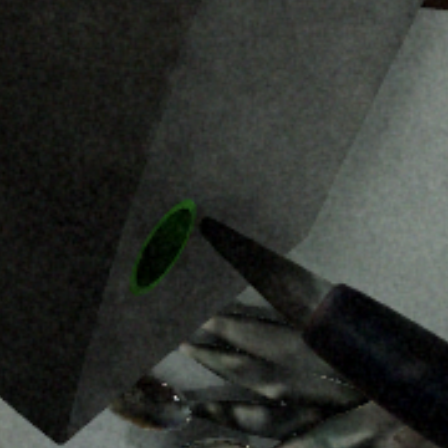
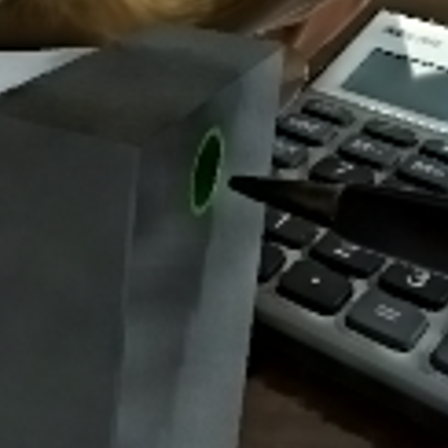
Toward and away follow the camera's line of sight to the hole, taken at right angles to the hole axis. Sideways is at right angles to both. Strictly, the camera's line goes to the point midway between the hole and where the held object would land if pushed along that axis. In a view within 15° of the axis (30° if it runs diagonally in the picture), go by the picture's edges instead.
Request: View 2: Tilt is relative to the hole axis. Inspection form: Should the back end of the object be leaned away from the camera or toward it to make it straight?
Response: The back end should be leaned 5.3° away from the camera.
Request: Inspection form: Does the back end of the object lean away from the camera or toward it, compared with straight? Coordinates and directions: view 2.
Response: The back end leans 5.3° toward the camera.
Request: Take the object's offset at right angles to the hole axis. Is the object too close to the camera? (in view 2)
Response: No.
